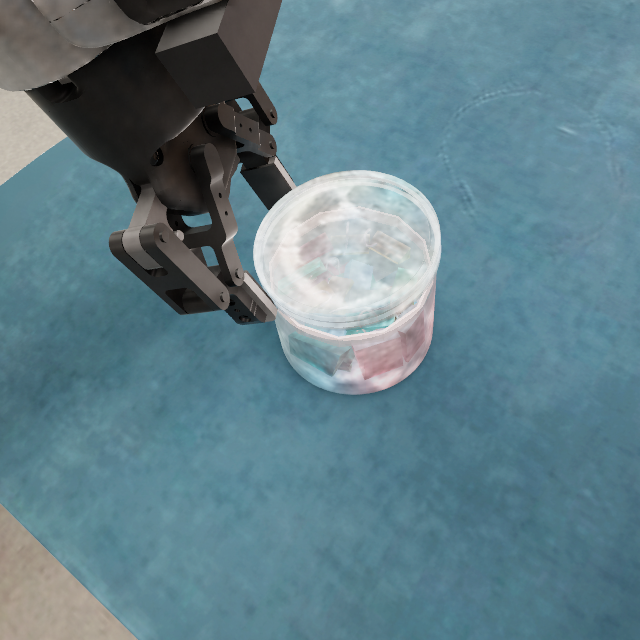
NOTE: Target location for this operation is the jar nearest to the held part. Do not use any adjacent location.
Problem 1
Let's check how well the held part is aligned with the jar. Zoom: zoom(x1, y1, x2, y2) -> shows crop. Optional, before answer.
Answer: zoom(220, 110, 530, 420)
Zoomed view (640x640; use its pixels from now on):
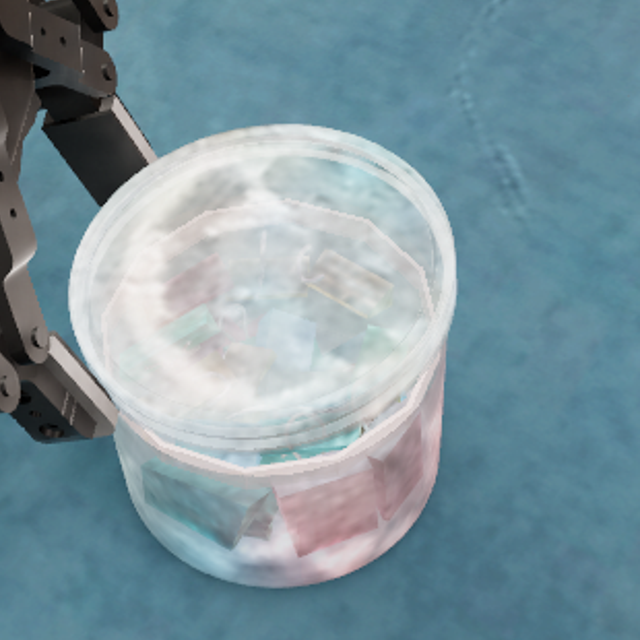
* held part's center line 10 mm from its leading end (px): [258, 270]
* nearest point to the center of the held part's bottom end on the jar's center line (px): [265, 298]
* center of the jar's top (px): [268, 327]
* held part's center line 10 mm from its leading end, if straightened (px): [261, 270]
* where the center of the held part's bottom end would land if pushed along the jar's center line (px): [267, 323]
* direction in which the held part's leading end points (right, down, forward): [0.17, 0.54, 0.82]

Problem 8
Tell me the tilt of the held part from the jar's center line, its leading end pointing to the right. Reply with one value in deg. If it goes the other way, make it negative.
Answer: 4

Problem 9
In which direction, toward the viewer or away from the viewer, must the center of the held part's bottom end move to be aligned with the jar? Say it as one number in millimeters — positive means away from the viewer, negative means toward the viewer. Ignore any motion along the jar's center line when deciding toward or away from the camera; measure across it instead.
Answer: -1
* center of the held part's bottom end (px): [264, 294]
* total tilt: 4°
